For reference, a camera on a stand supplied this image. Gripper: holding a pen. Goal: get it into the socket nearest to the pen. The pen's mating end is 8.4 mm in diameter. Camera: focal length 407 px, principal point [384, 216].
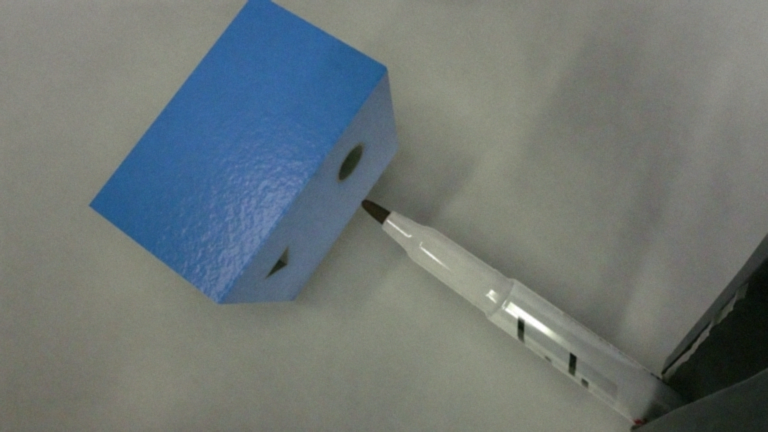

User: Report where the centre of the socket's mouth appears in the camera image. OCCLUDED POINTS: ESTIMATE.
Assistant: [350, 162]
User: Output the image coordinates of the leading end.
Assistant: [362, 201]
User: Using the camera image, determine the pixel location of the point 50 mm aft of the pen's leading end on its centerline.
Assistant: [557, 337]
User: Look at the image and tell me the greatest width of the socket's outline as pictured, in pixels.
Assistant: 40 px
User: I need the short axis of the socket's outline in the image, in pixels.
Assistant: 13 px
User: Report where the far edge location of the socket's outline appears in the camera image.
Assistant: [355, 166]
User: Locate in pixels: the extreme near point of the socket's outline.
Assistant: [345, 158]
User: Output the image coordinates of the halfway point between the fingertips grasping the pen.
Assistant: [636, 396]
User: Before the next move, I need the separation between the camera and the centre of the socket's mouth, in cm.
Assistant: 9.3 cm
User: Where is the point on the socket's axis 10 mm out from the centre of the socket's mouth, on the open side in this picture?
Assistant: [387, 186]
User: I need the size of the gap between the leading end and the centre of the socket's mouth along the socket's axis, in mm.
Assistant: 7 mm
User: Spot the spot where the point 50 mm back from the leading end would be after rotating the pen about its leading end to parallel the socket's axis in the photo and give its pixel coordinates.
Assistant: [566, 334]
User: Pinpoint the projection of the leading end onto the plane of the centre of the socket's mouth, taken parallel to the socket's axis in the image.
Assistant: [336, 184]
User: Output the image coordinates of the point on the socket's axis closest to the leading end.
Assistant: [376, 179]
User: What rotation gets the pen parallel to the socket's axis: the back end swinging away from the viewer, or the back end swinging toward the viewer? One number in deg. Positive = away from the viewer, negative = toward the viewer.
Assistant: -3.5
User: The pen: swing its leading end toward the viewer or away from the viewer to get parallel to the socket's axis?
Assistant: away
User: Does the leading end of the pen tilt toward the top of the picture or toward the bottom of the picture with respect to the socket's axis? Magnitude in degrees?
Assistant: up, 2.0°
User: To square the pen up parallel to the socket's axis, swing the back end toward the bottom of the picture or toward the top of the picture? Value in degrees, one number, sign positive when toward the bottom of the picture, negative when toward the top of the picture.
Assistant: -2.0
